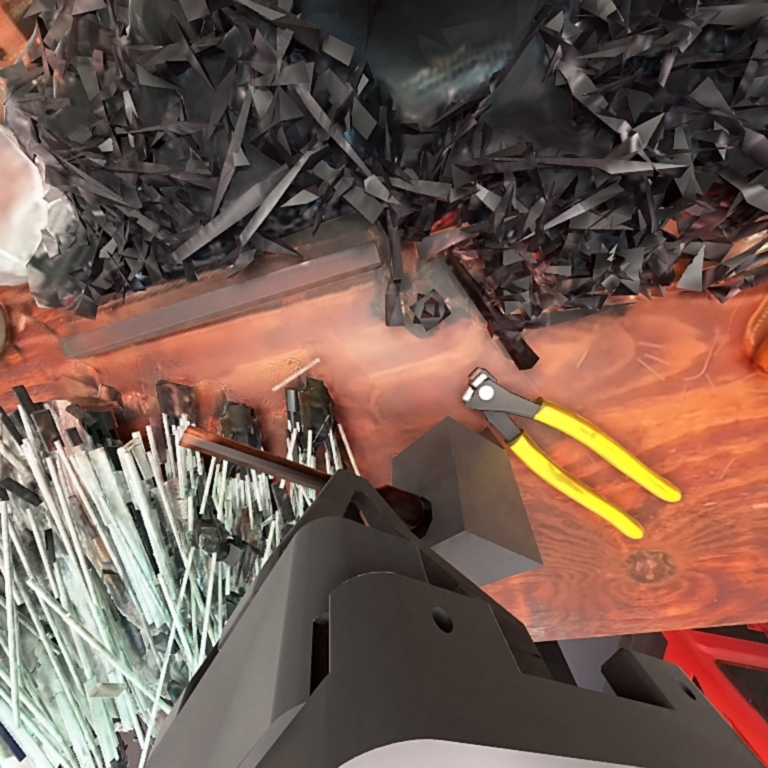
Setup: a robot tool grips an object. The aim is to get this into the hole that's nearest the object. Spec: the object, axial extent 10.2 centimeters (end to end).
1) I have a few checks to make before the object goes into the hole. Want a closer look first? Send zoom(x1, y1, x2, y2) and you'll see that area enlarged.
zoom(310, 410, 470, 570)
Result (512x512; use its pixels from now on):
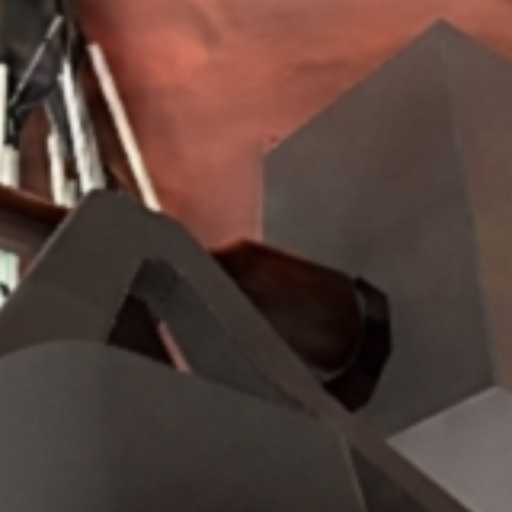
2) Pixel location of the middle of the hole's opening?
(345, 347)
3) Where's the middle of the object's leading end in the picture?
(339, 331)
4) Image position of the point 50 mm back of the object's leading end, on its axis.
(27, 225)
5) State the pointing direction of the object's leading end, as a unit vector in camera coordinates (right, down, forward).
[0.84, 0.42, 0.35]
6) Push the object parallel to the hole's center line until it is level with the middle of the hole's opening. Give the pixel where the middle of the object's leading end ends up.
(347, 334)
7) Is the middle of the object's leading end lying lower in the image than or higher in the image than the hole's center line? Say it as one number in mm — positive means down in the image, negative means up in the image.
-1.8
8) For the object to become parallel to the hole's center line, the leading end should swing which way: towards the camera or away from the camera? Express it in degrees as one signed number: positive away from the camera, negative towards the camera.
2
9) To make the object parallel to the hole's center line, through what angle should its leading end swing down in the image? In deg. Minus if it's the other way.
4
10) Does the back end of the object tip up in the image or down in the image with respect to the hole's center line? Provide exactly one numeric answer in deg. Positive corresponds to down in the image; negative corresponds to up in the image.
4
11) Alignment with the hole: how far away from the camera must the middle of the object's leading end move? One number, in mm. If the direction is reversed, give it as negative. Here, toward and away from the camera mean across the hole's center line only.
-0.5
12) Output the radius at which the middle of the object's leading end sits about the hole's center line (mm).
1.9 mm
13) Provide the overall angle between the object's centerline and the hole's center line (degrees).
4°
